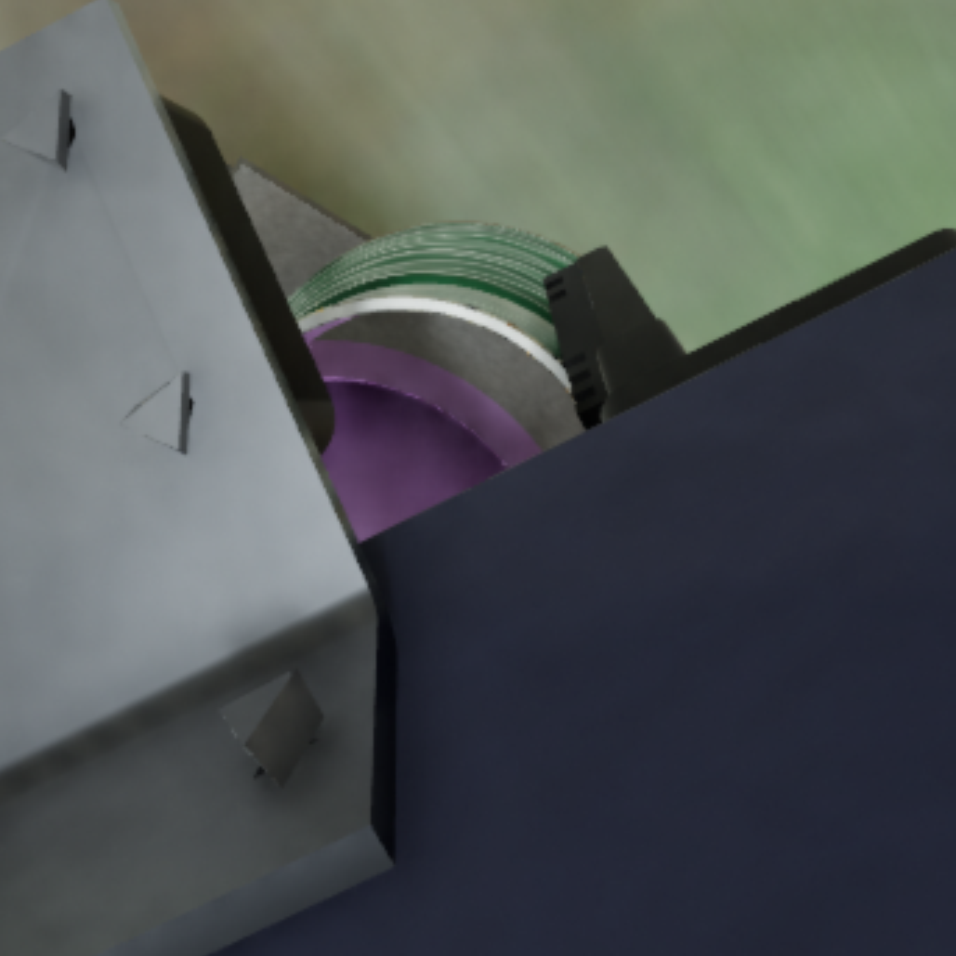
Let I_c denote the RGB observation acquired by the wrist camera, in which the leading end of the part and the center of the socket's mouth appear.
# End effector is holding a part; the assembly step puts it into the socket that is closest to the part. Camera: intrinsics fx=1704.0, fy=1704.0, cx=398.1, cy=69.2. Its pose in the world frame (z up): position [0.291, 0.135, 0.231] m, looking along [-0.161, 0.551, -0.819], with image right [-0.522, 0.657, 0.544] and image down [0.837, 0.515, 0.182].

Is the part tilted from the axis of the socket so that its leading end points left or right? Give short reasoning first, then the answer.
Leading end at (462,457)
30 mm back along its center line: (434,492)
If it were straight, that would be at (464,461)
The difference has a component of 30.3 px left
At about 9.5 px/mm, that's 30.3 / 9.5 = 3.2 mm
Its rear end leans asin(3.2 / 30) = 6° that way, so its leading end points right
=> right
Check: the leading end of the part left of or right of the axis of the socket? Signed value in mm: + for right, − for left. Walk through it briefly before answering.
Leading end at (462,457), socket at (325,615)
Gap along the axis ≈ 12.5 mm
Pushed straight in, it lands at (461,455)
Its miss has a component of 136.5 px right
Scale that way ≈ 7.77 px/mm
Offset = 136.5 / 7.77 = 17.6 mm
=> +17.6
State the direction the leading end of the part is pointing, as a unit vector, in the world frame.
[-0.14, 0.69, -0.71]
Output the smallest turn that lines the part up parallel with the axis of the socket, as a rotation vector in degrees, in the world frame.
[-2, -6, -5]
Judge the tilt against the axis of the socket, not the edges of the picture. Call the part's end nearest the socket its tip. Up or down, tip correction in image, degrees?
Down 6°
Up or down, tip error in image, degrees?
Up 6°
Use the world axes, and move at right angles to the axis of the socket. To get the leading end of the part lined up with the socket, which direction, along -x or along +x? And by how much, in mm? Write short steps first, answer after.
Move right ≈ -17.6 mm, along [-0.52, 0.64, 0.57]
Move down in the image ≈ 19.9 mm, along [0.85, 0.39, 0.35]
x: -17.6 × -0.52 + 19.9 × 0.85 = 26.1 mm
=> 26.1 mm +x
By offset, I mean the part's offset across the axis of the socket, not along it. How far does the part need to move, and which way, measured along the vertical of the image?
19.9 mm toward the bottom
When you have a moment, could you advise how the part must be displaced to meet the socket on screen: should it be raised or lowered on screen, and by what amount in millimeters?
Lowered, 19.9 mm
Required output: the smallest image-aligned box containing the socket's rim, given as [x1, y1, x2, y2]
[91, 377, 560, 868]
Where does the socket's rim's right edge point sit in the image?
(561,616)
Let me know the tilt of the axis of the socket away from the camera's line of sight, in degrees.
7
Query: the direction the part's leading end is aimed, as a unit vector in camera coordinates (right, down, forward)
[0.14, 0.10, 0.99]
